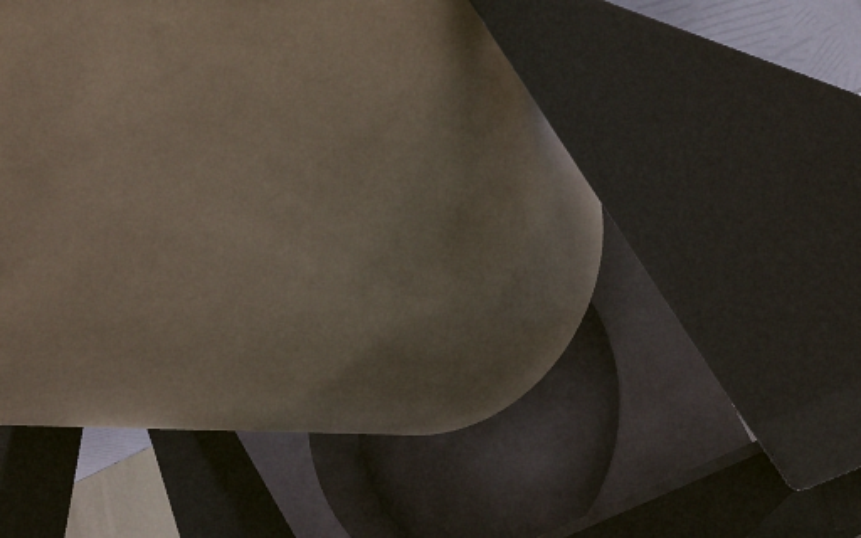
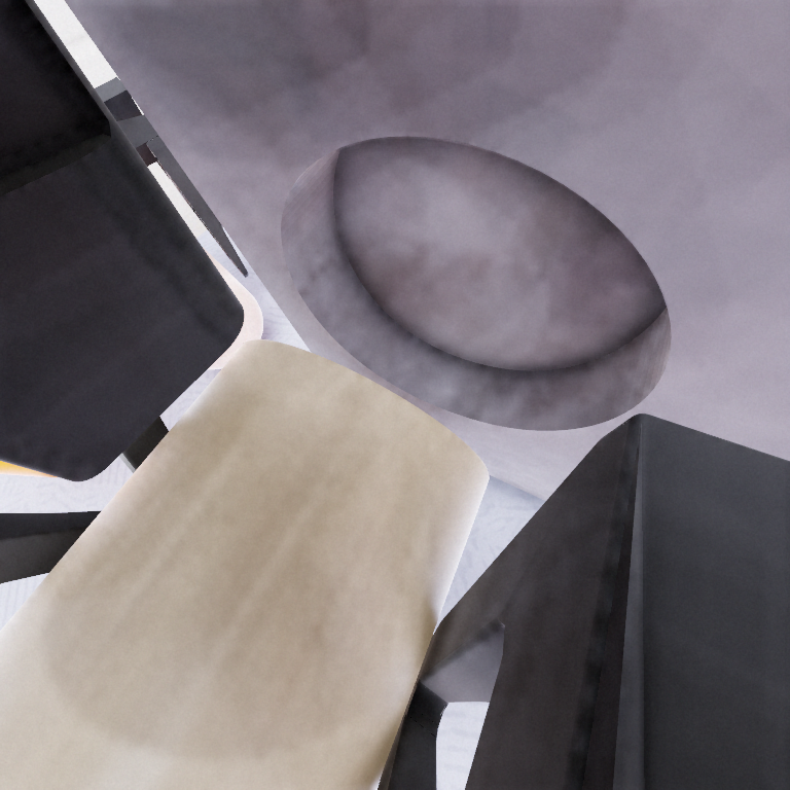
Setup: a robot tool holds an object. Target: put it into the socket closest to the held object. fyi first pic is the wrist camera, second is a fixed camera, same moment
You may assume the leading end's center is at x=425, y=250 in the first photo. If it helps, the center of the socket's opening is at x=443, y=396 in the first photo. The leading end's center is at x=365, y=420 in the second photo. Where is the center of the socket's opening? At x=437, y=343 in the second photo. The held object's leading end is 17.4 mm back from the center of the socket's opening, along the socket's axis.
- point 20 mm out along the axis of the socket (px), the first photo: x=393, y=388
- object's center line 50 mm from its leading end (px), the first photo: x=250, y=157
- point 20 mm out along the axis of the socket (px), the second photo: x=396, y=420
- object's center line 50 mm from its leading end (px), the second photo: x=262, y=599
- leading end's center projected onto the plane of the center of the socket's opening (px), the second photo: x=392, y=372
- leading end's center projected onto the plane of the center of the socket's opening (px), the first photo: x=464, y=270
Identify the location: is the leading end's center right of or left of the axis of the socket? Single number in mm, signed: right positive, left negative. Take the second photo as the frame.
-6.6
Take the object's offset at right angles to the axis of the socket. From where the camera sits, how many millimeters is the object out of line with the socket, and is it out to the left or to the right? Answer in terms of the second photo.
6.6 mm, to the left
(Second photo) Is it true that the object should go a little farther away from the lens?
No
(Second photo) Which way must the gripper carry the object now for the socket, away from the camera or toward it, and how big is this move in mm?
Toward the camera, 28.0 mm.
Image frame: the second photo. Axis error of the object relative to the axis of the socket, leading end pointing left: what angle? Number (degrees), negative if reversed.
0
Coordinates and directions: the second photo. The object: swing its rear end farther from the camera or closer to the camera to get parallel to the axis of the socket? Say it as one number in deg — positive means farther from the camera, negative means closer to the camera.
0
